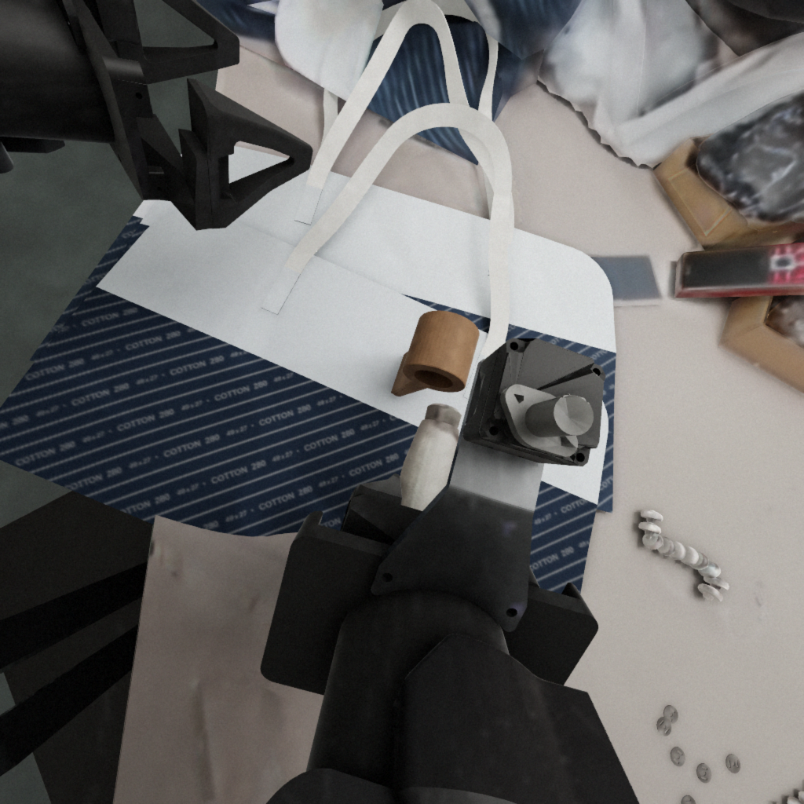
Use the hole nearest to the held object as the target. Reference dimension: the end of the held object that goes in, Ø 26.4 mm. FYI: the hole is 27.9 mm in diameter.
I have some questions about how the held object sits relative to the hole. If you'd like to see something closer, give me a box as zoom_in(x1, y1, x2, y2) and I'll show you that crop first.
zoom_in(330, 360, 550, 580)
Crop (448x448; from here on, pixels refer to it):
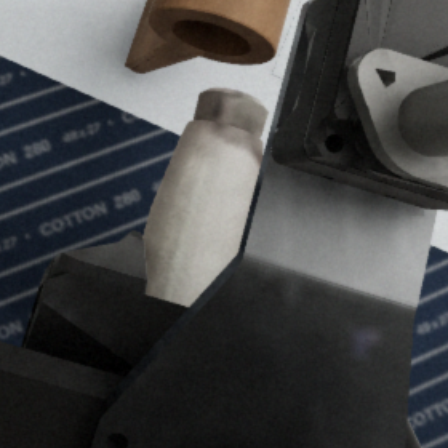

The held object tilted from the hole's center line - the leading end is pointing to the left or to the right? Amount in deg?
0.6° left

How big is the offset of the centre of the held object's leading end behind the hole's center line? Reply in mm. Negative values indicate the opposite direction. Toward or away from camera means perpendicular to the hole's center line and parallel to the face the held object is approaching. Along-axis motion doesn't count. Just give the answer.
-6.5

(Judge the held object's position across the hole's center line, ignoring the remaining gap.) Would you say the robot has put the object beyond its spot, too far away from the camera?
No

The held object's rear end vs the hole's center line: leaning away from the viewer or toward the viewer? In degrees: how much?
1.3° toward

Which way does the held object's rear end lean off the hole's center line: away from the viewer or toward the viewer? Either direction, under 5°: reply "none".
none
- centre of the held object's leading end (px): (234, 98)
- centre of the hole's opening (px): (210, 38)
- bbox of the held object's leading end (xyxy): [202, 85, 267, 110]
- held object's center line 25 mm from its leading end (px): (214, 173)
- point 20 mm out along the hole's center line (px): (193, 93)

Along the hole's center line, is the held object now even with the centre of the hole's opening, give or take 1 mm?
no
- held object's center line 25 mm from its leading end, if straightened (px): (213, 173)
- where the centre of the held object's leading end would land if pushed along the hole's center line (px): (250, 43)
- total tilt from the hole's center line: 1.5°
